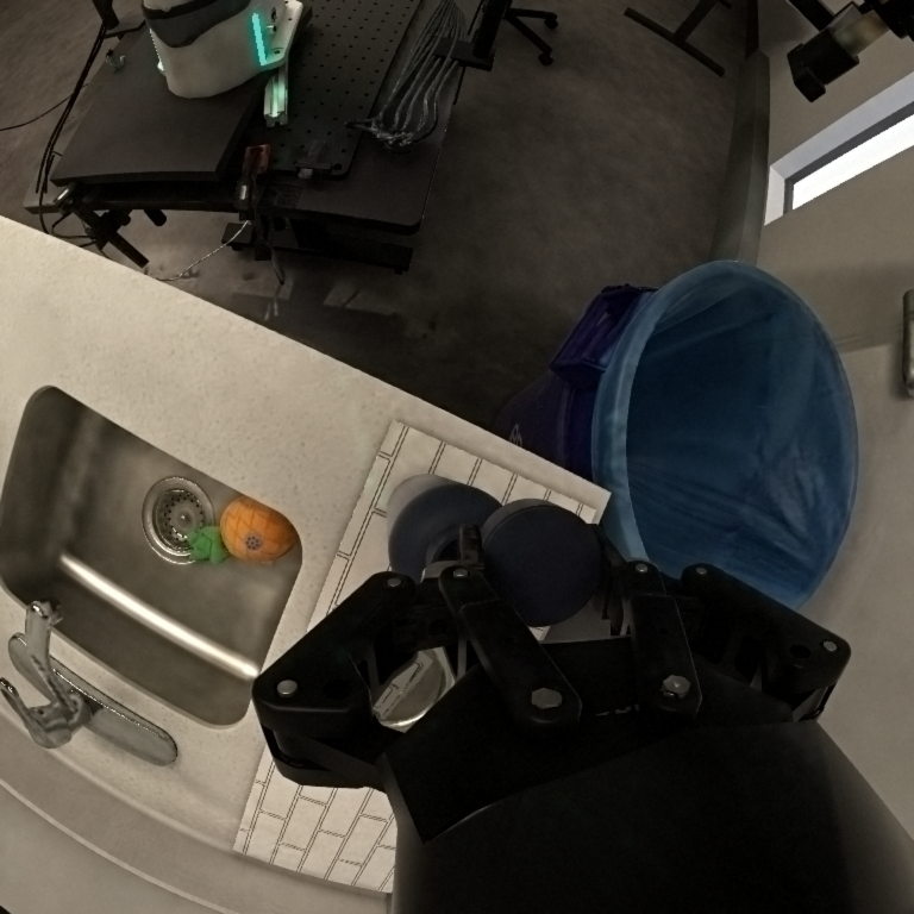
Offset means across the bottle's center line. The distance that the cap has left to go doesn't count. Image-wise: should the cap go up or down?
Down
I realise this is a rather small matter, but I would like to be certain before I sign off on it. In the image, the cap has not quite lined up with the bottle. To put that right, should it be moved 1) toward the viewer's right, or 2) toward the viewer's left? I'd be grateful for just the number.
2
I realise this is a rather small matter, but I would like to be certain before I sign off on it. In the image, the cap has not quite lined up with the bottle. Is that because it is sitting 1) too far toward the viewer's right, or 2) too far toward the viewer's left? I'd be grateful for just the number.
1
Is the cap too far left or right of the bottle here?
right
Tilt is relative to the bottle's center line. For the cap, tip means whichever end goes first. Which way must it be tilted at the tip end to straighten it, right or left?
left
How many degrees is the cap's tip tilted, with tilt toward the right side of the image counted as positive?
10°
